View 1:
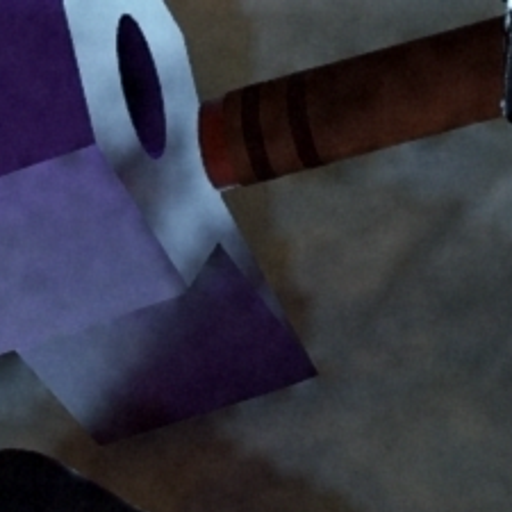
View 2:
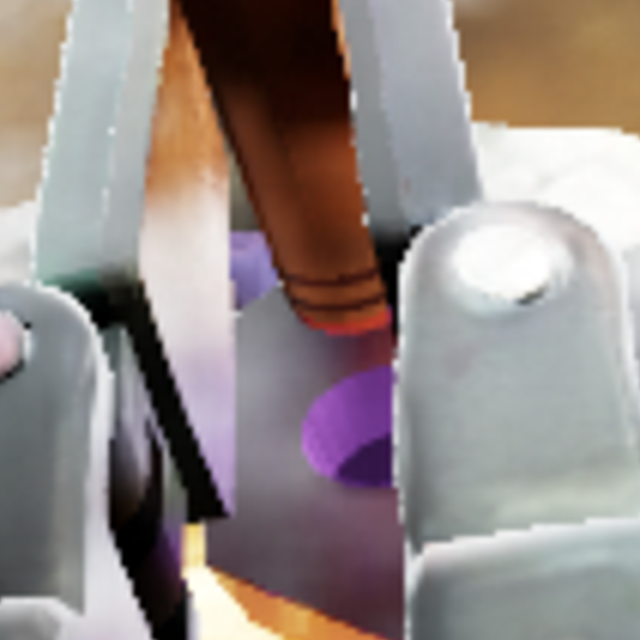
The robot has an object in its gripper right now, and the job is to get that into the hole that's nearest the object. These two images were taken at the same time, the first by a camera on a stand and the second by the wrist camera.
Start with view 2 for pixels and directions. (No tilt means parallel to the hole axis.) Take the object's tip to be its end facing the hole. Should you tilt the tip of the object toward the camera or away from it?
away
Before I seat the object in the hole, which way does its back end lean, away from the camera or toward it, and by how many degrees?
Away from the camera, by 5 degrees.
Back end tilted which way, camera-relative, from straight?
Away from the camera.
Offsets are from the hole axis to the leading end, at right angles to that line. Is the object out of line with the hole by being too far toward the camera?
No
